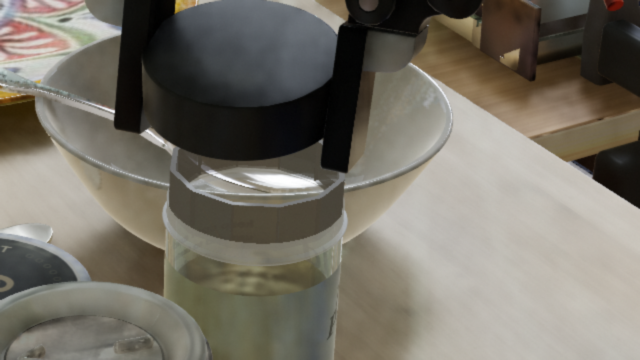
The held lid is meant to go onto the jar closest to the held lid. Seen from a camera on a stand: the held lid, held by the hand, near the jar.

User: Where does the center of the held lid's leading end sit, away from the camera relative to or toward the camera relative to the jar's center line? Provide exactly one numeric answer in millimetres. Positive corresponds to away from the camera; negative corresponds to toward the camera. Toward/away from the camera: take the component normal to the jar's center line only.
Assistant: 8.0
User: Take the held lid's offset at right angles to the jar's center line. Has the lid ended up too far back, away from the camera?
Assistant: Yes
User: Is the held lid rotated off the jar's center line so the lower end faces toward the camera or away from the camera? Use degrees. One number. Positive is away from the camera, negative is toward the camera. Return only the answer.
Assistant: 9.1
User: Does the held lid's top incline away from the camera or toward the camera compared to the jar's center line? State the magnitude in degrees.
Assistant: 9.1° toward
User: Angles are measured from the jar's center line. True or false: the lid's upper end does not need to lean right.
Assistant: false
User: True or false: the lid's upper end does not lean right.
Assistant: true
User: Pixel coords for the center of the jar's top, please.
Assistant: (258, 163)
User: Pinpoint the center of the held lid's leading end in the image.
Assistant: (243, 101)
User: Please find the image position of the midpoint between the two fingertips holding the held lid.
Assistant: (238, 152)
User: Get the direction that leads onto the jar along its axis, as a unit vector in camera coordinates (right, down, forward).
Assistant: [-0.07, 0.88, 0.47]
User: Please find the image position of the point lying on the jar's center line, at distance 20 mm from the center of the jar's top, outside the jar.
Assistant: (262, 92)
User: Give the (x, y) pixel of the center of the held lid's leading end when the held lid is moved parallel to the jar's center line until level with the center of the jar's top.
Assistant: (241, 148)
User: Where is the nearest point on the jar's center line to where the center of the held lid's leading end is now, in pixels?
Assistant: (260, 116)
